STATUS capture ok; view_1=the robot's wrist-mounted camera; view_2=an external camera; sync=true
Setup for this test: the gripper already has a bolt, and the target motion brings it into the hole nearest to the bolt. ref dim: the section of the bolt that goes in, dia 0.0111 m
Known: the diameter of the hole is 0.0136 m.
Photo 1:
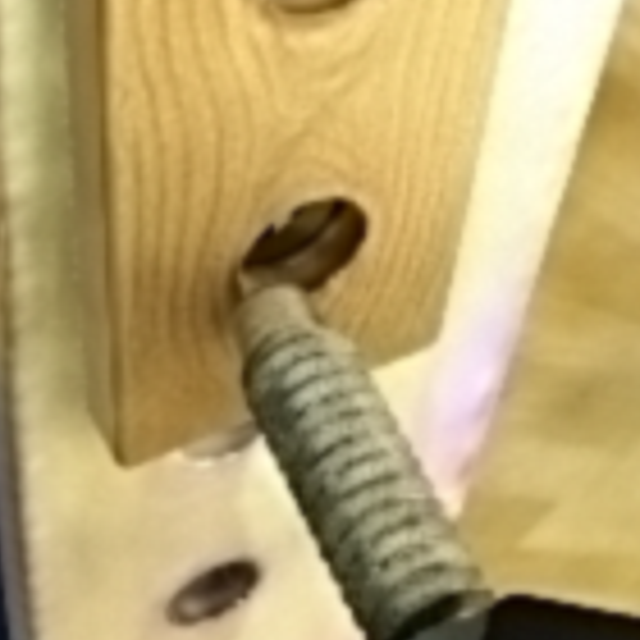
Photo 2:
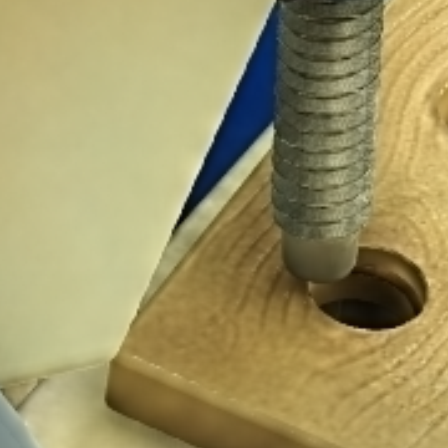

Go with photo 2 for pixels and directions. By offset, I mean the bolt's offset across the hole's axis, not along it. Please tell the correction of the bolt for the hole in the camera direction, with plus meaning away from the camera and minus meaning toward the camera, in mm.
+0.8 mm
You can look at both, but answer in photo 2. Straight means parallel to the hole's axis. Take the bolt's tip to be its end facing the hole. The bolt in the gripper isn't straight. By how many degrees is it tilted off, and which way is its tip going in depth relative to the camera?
4.9°, tip toward the camera
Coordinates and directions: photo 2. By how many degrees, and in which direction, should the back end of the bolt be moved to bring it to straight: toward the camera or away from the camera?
4.9°, toward the camera
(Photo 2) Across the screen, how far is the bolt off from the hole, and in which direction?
5.9 mm to the left
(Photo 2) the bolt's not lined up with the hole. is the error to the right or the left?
to the left
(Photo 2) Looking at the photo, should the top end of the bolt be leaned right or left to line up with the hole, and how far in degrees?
Right, 5.7°
